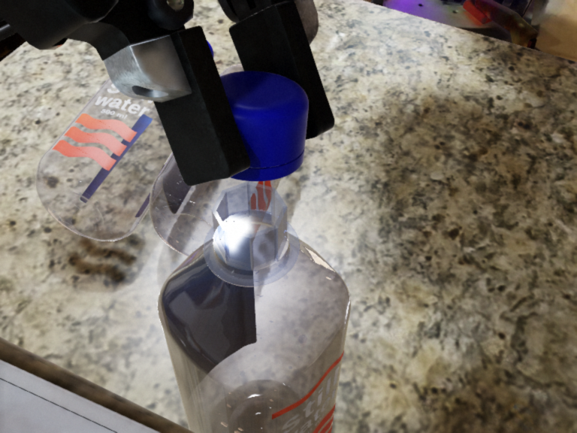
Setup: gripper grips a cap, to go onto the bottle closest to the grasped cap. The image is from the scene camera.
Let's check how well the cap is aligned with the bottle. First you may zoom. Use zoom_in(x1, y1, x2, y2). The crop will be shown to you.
zoom_in(80, 0, 360, 280)
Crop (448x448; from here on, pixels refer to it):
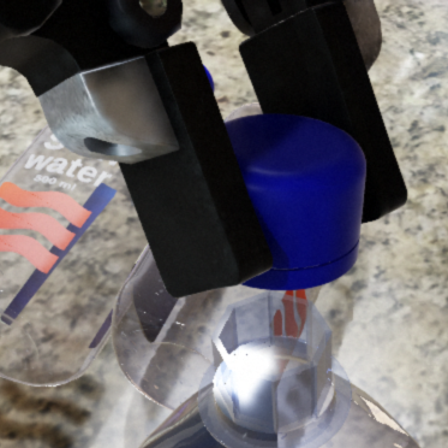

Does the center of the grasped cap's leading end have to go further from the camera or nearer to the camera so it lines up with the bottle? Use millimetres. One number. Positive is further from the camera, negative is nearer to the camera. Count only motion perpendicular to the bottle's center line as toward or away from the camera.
0.9

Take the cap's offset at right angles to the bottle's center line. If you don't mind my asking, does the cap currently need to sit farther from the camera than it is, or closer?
farther

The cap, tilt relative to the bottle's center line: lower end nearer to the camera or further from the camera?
nearer

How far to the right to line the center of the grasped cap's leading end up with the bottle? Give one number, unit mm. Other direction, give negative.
-1.8

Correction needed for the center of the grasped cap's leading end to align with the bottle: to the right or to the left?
left

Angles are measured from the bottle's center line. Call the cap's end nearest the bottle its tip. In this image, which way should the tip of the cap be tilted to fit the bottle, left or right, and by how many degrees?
Right, 4 degrees

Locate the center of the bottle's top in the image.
(271, 334)

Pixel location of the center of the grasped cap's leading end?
(277, 247)

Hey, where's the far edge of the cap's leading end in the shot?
(273, 209)

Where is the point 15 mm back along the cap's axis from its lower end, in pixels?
(280, 171)

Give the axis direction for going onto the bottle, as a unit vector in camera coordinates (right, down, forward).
[-0.01, 0.65, 0.76]

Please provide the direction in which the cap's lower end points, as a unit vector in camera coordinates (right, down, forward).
[-0.07, 0.81, 0.58]

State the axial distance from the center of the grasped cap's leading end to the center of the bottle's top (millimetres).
24.4

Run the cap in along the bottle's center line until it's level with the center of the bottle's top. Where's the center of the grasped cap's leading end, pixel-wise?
(281, 337)

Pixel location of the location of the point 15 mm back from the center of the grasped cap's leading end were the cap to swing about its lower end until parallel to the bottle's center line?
(274, 183)
